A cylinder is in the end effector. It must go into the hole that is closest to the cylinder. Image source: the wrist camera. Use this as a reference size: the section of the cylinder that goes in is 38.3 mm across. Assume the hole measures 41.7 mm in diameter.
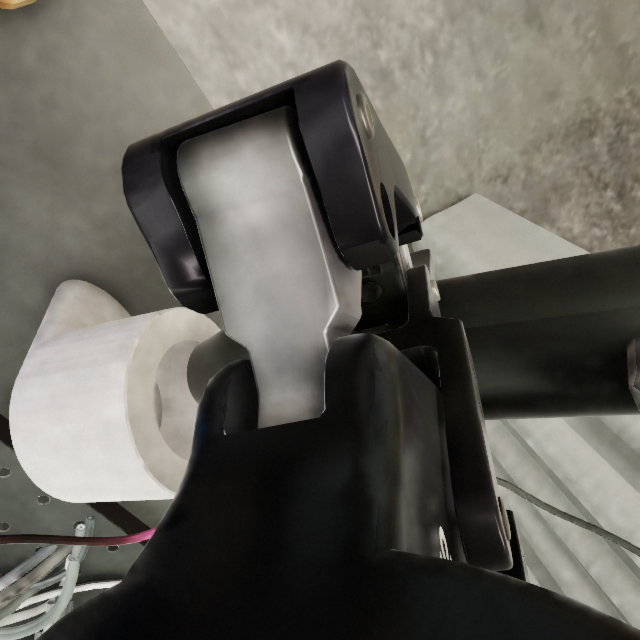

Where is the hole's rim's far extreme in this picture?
[229, 393]
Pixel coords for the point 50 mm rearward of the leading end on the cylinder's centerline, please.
[330, 362]
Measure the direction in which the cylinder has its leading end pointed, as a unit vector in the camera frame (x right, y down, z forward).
[-0.86, 0.13, 0.50]
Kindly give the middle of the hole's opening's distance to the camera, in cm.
19.6 cm
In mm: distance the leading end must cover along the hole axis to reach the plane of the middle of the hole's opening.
2 mm
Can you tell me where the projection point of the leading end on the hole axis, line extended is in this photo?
[198, 398]
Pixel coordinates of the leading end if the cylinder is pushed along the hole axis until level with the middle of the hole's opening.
[205, 375]
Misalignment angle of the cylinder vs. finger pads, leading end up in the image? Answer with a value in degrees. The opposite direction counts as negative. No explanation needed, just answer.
0
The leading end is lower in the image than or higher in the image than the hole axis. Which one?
higher
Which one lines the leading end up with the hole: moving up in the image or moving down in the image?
down
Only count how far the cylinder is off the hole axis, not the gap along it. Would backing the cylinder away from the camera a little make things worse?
Yes
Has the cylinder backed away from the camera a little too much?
Yes
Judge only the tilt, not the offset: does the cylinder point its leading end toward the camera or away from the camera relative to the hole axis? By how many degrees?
away, 6°
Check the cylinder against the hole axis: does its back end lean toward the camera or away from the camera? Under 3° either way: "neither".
toward
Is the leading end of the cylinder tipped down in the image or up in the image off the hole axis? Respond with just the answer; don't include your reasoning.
up
